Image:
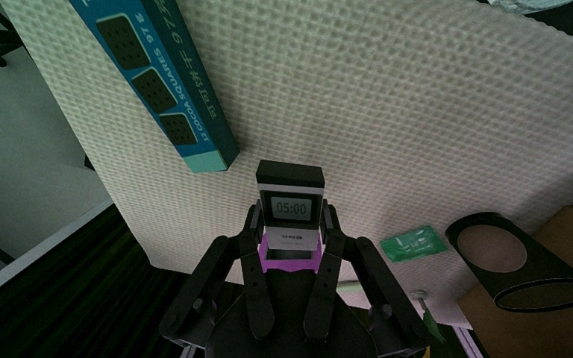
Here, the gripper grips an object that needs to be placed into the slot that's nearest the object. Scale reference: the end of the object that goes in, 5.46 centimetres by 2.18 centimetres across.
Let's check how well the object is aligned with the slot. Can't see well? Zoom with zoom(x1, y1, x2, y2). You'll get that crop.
zoom(230, 180, 380, 330)
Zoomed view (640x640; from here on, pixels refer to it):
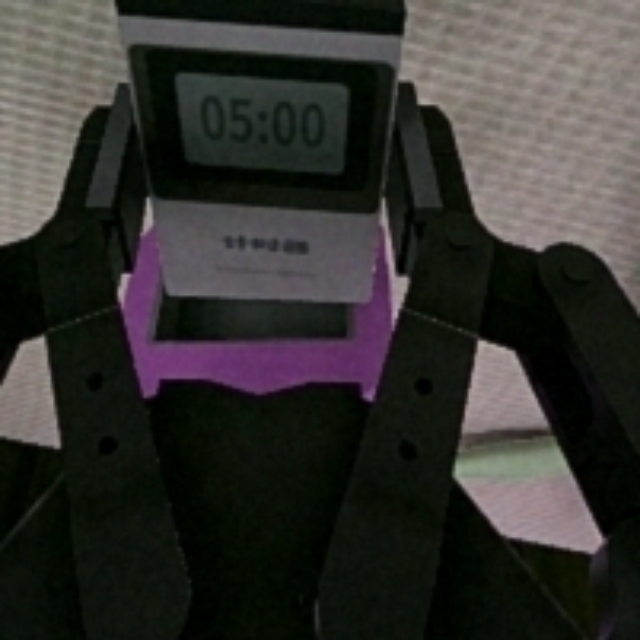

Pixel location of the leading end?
(268, 263)

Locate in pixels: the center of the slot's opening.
(251, 299)

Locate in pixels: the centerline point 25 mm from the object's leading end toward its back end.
(270, 206)

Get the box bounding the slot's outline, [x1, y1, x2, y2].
[153, 259, 347, 342]

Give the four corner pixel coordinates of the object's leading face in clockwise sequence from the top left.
(175, 226), (362, 233), (370, 304), (166, 296)

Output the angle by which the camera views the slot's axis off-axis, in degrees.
34 degrees

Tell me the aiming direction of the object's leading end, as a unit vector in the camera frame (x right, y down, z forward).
[0.00, 0.80, 0.60]

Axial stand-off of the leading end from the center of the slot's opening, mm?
28.1 mm

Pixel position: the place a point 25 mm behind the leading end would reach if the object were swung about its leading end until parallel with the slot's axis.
(250, 204)

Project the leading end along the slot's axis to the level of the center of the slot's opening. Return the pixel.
(285, 320)

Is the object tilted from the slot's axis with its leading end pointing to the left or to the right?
Left

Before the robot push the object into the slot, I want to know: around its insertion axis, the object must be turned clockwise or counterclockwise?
Clockwise

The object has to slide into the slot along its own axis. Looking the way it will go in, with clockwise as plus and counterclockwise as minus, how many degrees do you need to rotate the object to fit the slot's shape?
+2°

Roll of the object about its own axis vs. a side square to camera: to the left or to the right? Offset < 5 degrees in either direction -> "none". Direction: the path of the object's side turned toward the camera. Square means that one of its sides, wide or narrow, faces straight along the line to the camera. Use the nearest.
none

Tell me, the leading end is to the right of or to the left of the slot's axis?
Right

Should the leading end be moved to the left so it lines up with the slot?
Yes

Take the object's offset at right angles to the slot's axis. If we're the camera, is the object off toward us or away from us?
toward us

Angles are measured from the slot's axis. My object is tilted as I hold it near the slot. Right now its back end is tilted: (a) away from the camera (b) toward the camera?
b

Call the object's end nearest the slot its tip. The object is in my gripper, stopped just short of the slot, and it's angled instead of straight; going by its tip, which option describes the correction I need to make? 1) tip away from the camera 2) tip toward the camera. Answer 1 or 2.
2

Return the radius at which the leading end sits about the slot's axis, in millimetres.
13.1 mm

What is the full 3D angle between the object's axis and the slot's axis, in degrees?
12 degrees
